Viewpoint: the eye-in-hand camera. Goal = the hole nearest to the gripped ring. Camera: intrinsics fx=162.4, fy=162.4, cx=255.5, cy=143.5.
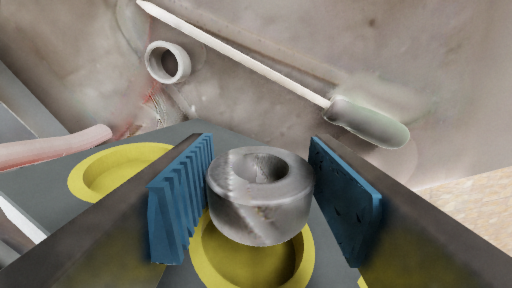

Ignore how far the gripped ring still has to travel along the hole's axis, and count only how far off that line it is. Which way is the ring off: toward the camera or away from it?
Away from the camera, 6.7 mm.

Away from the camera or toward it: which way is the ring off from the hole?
away

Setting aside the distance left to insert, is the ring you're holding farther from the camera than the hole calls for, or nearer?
Farther

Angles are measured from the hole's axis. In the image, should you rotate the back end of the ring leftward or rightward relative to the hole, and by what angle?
Rightward, 12°

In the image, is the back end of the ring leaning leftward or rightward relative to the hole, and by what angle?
Leftward, 12°

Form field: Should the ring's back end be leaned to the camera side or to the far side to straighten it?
The back end should be leaned 2° to the camera side.

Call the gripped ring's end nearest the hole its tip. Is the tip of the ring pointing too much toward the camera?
Yes
